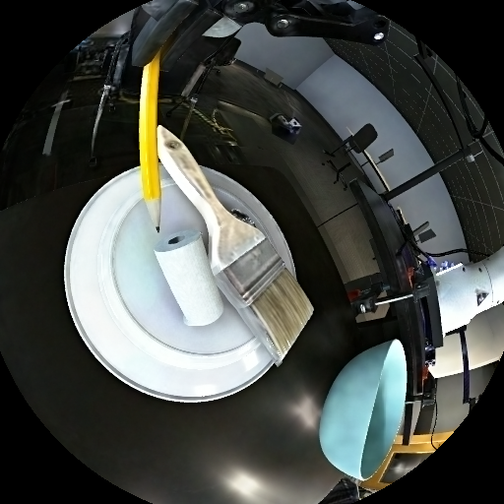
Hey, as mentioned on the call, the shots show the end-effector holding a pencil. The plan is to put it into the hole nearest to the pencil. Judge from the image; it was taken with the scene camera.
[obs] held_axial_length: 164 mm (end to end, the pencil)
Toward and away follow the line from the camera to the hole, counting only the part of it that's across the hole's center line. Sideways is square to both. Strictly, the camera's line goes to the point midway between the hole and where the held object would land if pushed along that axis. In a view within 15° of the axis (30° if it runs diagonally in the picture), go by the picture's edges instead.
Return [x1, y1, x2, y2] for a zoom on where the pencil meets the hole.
[100, 160, 220, 280]
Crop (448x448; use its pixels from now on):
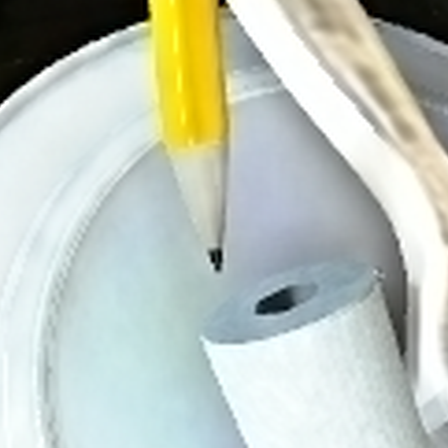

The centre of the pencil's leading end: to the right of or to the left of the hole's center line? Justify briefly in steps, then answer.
Leading end at [219, 271], hole at [286, 298]
Gap along the axis ≈ 6.3 mm
Pushed straight in, it lands at [238, 323]
Its miss has a component of 54.1 px to the left
Scale that way ≈ 8.79 px/mm
Offset = 54.1 / 8.79 = 6.2 mm
=> Left

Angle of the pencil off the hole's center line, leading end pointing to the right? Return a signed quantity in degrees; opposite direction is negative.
-9

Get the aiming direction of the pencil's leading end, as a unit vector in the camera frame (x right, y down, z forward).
[0.07, 0.94, 0.34]

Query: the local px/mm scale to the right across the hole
8.7
